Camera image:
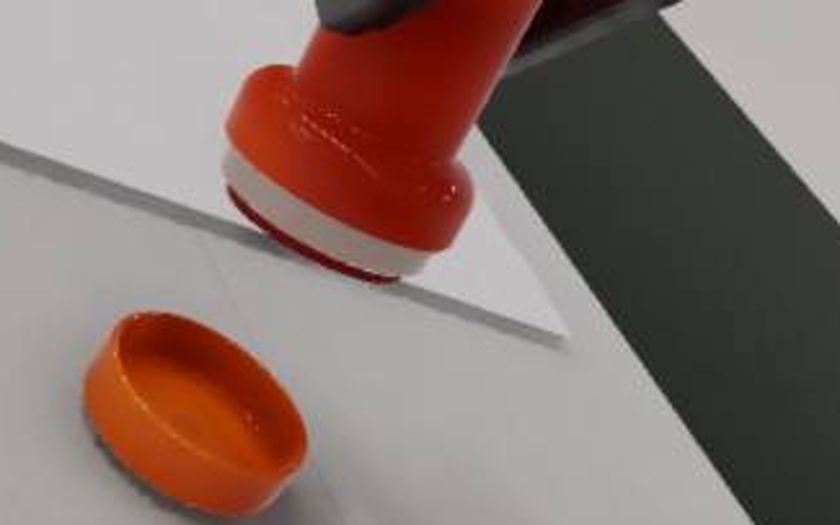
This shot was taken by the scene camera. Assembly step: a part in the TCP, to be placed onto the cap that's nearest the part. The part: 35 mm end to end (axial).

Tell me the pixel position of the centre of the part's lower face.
(315,229)
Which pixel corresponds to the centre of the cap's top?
(214,390)
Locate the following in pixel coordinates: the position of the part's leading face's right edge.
(409,282)
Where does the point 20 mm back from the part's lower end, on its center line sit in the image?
(408,50)
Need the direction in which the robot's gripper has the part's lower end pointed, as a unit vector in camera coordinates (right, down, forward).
[-0.47, 0.78, 0.41]
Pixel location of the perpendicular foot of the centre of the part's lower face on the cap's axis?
(331,236)
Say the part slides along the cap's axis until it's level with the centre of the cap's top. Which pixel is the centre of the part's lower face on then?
(198,385)
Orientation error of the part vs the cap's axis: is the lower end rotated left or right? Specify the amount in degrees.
right, 9°
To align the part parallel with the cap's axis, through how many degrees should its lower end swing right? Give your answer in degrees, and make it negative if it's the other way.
-9
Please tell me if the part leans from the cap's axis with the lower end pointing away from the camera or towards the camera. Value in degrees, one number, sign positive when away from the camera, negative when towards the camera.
-5
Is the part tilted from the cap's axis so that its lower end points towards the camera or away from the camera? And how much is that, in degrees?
towards, 5°
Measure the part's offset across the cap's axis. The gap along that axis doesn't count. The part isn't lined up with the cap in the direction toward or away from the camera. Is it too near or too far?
Too near
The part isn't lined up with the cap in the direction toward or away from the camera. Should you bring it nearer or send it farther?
Farther
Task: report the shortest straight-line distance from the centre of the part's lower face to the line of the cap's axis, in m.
0.0021 m
